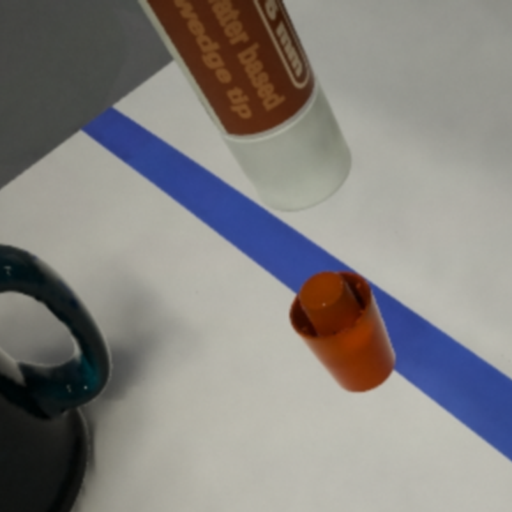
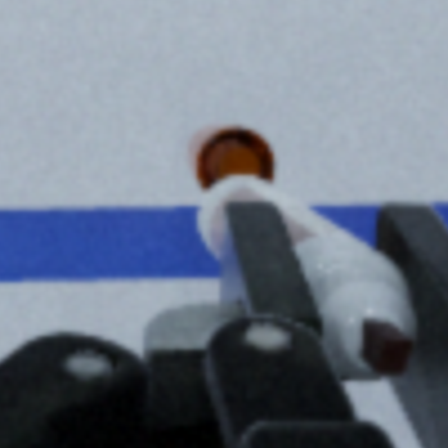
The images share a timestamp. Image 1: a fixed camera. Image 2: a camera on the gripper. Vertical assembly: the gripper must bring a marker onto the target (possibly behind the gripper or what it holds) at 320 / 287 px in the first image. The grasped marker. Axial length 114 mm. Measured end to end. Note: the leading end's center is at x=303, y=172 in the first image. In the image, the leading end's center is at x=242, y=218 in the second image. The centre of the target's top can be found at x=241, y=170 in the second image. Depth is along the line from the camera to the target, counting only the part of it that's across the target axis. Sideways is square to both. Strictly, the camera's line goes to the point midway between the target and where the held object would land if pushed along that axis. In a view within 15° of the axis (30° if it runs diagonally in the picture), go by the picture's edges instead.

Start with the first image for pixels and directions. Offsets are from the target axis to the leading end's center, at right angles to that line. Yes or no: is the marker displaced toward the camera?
Yes
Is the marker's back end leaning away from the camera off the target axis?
No
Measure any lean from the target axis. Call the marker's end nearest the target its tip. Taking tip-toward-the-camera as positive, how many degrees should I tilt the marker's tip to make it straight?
5 degrees
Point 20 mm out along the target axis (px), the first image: x=282, y=218
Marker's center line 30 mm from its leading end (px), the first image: x=225, y=24
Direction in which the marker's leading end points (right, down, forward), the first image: [0.28, 0.52, 0.81]
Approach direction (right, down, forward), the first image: [0.29, 0.58, 0.76]
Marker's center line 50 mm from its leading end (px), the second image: x=288, y=260
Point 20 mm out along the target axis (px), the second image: x=261, y=183
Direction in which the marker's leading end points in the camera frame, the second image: [0.02, -0.03, 1.00]
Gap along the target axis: 29.5 mm
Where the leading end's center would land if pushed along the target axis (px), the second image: x=214, y=195
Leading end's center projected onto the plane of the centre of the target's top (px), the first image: x=358, y=283
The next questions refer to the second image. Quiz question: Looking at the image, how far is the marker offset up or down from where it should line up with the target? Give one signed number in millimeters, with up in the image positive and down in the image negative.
-5.5 mm
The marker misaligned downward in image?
Yes
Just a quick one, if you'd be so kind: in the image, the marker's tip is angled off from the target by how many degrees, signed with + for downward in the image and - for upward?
+3°
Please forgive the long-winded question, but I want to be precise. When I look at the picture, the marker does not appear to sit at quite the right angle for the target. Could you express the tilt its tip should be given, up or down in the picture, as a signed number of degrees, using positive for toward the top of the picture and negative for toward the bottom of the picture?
+3°
